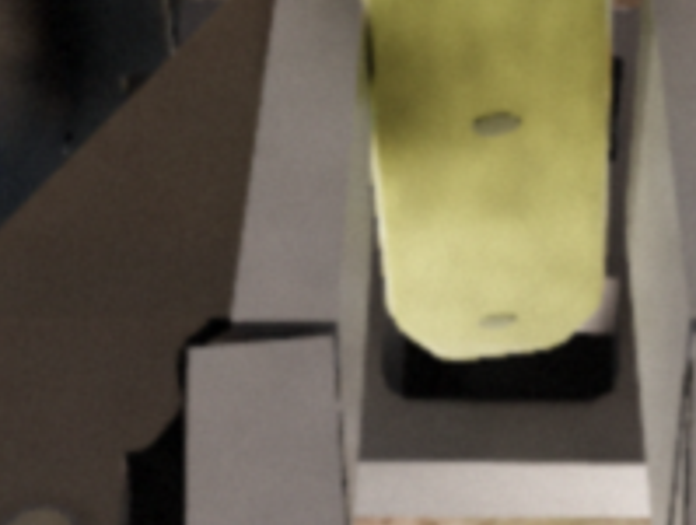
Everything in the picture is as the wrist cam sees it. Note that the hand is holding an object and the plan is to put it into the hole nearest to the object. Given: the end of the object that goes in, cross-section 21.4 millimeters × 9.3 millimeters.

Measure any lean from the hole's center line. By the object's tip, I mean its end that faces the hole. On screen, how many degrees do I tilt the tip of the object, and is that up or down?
7°, up

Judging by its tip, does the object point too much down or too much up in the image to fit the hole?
down

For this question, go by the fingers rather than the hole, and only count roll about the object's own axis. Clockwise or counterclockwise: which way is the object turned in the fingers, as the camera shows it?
counterclockwise

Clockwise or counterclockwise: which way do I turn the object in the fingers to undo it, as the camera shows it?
clockwise

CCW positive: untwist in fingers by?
-6°

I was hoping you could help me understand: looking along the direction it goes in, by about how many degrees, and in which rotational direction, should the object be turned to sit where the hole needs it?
8° clockwise
